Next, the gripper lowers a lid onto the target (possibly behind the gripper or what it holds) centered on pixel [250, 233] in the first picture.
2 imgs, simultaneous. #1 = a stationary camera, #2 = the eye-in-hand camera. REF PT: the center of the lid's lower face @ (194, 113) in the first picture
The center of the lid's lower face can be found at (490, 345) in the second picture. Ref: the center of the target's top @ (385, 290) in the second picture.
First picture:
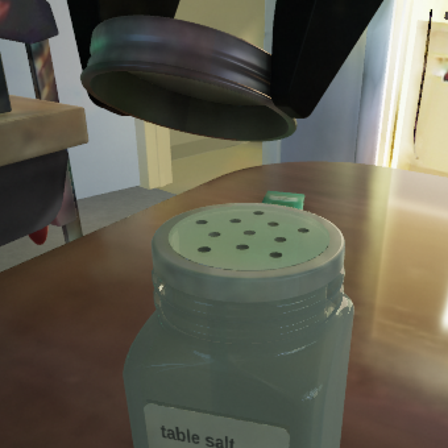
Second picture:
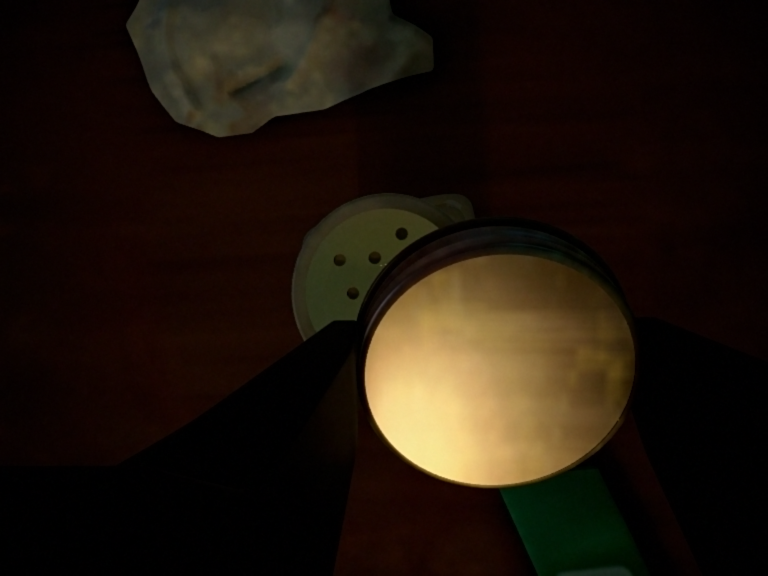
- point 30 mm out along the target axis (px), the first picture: (250, 80)
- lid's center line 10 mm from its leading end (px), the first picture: (201, 68)
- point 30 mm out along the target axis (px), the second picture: (357, 281)
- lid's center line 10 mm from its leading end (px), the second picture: (497, 377)
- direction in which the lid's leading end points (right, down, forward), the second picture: [0.03, -0.41, 0.91]
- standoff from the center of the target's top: 20.1 mm
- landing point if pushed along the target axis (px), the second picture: (489, 341)
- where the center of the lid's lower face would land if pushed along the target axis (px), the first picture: (198, 200)

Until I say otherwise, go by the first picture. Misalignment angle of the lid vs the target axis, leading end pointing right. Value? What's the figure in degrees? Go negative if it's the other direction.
-10

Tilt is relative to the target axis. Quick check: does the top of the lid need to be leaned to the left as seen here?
Yes.

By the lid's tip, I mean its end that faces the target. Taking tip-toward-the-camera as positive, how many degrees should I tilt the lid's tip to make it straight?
-26 degrees

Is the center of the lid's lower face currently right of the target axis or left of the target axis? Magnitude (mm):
10.9 mm left

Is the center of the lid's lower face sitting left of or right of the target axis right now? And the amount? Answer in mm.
10.9 mm left

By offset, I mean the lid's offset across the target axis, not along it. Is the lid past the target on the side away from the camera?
Yes

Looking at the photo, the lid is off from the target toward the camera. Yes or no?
No

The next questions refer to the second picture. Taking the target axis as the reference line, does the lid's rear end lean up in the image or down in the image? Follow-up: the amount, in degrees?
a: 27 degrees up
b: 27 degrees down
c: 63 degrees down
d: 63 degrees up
b
